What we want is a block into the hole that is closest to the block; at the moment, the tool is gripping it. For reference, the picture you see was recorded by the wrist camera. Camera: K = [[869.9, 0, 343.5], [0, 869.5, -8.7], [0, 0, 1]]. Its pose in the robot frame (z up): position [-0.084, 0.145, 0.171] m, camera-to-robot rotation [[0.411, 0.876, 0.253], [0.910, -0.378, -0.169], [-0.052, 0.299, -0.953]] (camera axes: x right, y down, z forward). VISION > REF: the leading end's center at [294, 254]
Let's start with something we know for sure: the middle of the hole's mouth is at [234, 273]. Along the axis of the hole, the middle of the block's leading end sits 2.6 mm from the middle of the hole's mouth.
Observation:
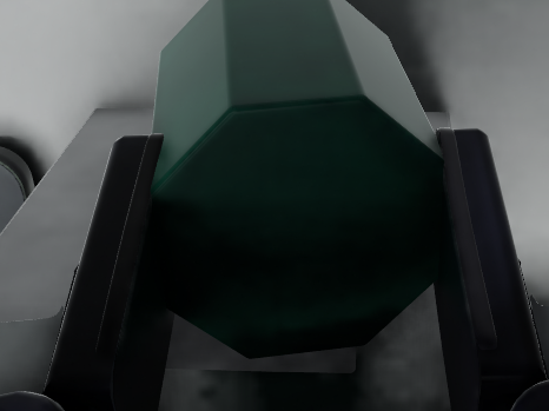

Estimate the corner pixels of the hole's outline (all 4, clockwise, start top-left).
[146, 199], [364, 203], [354, 373], [62, 365]
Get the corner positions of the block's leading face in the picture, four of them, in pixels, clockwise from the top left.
[231, 184], [336, 174], [375, 347], [237, 363]
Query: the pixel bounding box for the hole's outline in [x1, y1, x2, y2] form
[62, 199, 364, 373]
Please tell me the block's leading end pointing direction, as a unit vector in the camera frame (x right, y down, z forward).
[0.02, 0.92, 0.38]
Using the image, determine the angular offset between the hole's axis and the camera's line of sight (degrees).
55
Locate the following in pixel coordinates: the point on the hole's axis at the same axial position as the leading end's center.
[233, 258]
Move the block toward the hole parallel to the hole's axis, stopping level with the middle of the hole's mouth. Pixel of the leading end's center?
[294, 269]
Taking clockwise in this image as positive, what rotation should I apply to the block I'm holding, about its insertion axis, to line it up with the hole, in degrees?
+11°
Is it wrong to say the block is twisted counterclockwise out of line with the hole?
No
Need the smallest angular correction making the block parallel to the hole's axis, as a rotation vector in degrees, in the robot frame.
[-2, -5, 0]
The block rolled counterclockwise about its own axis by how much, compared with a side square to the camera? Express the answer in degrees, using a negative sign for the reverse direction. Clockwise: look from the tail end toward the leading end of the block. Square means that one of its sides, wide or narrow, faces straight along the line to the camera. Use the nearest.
3
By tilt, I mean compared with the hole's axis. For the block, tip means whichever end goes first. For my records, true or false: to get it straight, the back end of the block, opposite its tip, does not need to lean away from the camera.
False
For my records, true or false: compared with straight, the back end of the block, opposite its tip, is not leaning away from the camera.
True
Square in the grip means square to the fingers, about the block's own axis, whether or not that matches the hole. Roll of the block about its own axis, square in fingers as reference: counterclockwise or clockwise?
counterclockwise
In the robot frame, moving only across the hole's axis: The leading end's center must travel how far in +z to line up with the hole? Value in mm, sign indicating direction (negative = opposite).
1.1
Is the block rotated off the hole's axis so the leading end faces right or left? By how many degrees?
1 deg right
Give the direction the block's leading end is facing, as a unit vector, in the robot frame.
[0.91, -0.40, -0.09]
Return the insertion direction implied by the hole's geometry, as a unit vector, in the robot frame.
[0.92, -0.40, 0.00]
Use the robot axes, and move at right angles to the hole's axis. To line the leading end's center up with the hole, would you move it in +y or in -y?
-y
